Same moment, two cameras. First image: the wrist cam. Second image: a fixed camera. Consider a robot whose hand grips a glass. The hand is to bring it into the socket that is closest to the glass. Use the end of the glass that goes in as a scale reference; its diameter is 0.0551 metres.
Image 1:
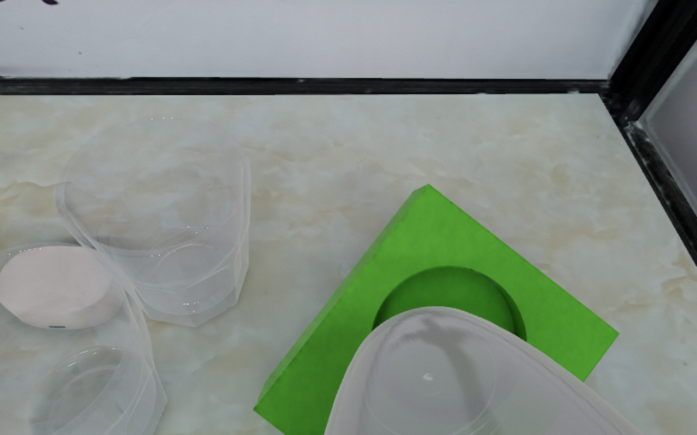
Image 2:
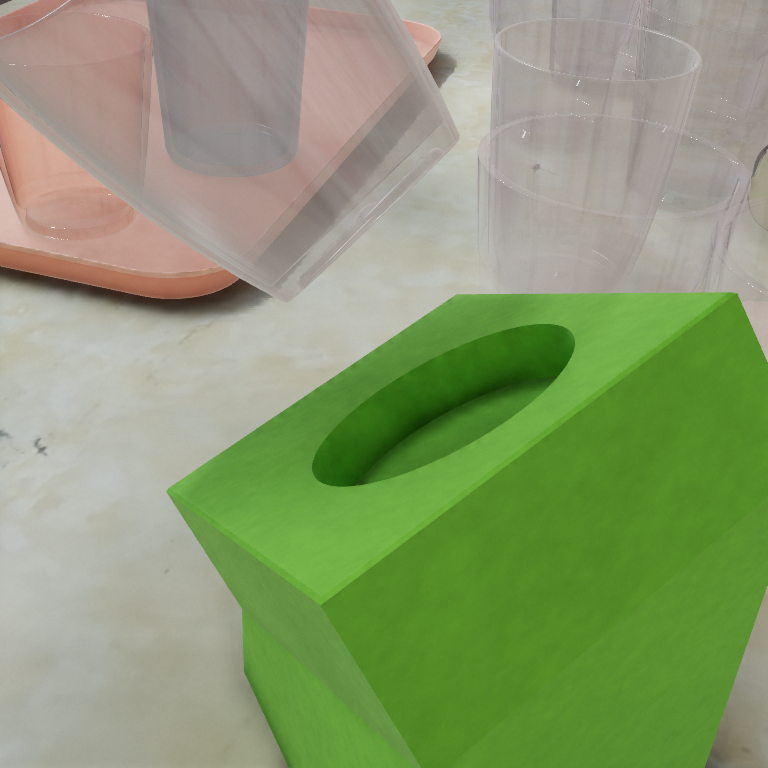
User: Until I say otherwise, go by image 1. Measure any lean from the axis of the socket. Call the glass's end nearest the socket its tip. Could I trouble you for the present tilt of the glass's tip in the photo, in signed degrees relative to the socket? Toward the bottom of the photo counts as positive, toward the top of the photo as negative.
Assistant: -16°
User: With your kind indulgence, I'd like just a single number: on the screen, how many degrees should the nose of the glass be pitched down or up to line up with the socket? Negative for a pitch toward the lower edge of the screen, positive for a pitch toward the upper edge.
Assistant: -16°
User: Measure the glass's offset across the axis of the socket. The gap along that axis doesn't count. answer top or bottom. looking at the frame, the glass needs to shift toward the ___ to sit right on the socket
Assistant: top
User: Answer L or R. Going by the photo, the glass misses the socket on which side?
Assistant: L
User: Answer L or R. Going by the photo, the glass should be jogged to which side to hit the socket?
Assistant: R
